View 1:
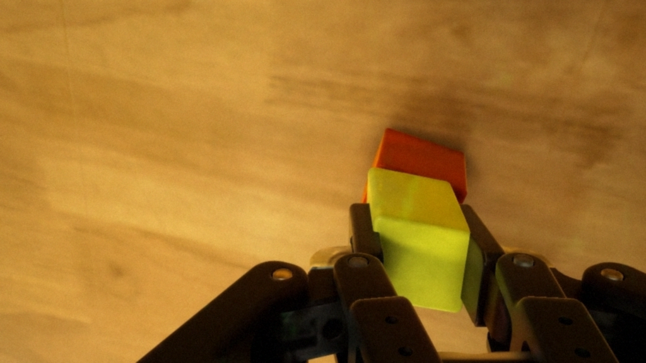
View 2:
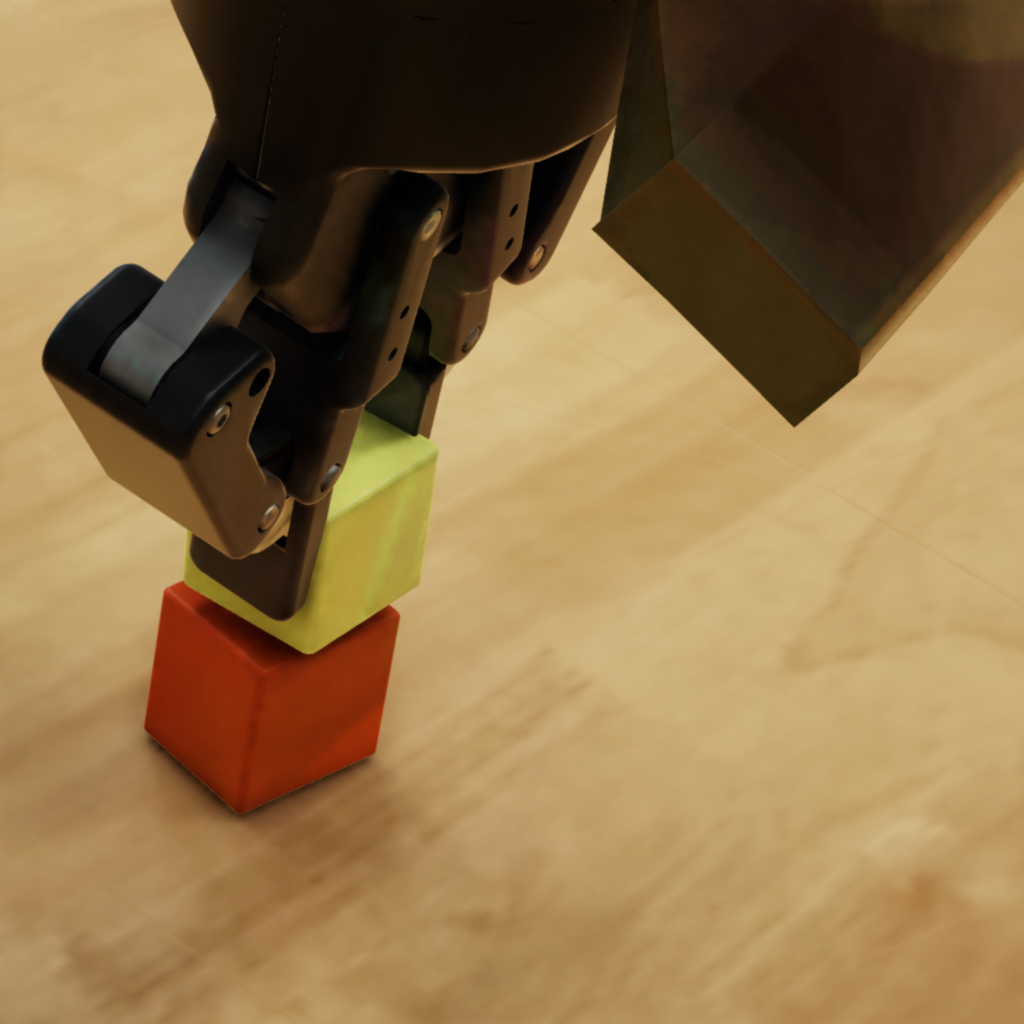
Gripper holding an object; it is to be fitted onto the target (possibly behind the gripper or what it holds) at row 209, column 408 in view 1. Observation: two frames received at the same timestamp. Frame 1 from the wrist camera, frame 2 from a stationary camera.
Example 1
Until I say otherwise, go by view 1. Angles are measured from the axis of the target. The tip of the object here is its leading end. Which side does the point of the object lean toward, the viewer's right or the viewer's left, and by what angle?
The viewer's left, 10°
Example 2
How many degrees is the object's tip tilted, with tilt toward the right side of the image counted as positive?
-10°
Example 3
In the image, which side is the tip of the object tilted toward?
Left
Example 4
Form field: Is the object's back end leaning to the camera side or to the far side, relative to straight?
The back end leans 3° to the camera side.
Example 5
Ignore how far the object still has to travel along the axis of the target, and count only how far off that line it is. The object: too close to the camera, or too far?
Too close
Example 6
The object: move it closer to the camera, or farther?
Farther
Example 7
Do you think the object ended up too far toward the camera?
Yes
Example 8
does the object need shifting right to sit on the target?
yes
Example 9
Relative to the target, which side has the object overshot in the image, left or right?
Left
